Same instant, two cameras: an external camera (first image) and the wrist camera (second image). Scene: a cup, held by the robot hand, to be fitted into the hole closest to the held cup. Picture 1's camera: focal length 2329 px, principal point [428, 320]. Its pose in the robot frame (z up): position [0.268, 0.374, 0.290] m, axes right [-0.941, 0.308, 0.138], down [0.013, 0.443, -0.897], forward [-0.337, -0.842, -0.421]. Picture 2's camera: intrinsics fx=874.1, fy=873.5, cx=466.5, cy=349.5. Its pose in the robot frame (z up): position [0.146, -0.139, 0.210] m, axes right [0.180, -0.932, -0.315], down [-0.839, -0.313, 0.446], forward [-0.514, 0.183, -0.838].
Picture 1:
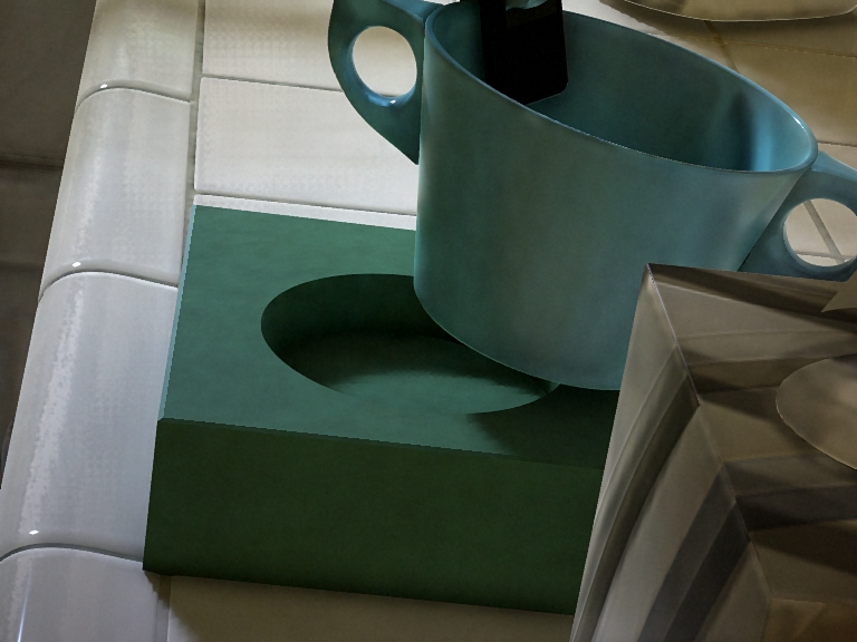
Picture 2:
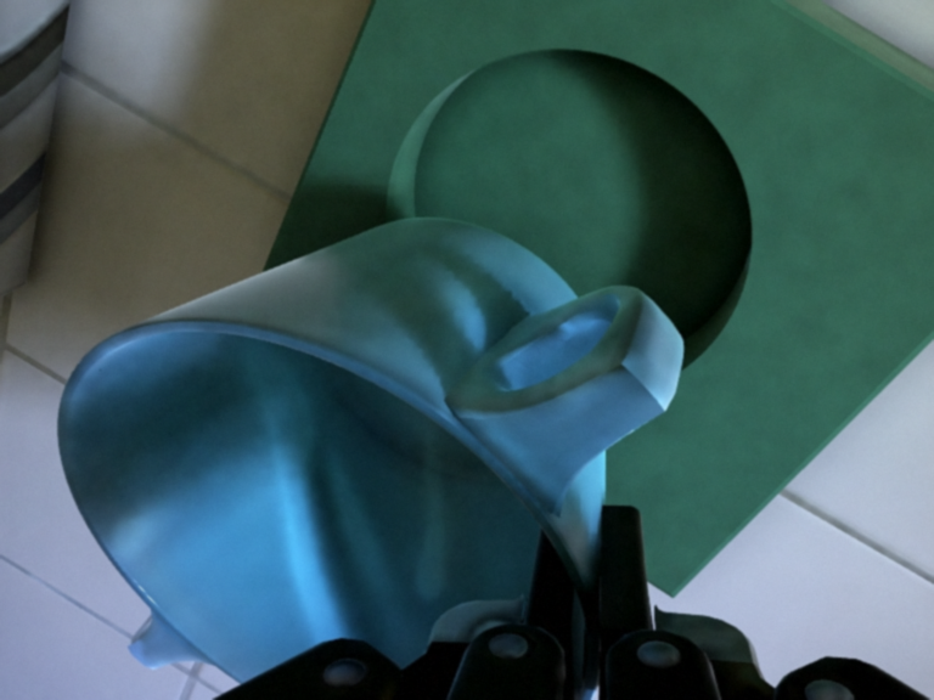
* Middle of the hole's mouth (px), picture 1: [415, 339]
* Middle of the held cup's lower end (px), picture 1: [539, 324]
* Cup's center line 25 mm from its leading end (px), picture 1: [571, 234]
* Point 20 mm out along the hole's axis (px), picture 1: [426, 267]
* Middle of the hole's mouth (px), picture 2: [557, 240]
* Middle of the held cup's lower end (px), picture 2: [458, 350]
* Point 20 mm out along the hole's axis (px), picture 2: [533, 276]
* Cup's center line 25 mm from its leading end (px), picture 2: [411, 421]
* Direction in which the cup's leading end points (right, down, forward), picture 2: [0.37, -0.56, 0.74]
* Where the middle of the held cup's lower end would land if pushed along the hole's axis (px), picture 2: [473, 329]
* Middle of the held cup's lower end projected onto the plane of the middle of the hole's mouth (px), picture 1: [533, 362]
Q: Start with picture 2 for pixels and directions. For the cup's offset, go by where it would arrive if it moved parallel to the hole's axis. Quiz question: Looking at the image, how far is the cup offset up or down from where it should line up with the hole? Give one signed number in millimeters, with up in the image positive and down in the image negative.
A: -23.8 mm
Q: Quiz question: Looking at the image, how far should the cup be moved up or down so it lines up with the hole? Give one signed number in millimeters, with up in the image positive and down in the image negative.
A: +23.8 mm
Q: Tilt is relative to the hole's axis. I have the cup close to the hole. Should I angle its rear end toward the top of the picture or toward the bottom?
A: Top
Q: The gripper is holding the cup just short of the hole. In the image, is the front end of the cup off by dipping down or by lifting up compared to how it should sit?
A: up
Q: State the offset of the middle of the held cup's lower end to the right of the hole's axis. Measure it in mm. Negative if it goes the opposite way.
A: -18.3
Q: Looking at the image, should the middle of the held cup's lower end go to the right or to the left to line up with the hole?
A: Right
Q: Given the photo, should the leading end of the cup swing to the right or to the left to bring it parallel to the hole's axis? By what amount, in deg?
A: 4 degrees left
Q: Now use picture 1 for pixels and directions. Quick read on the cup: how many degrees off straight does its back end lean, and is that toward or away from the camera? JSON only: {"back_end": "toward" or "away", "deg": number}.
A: {"back_end": "away", "deg": 2}
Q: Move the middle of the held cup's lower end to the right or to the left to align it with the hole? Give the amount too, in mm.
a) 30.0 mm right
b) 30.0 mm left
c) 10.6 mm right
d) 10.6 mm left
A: b
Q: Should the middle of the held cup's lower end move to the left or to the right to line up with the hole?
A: Left
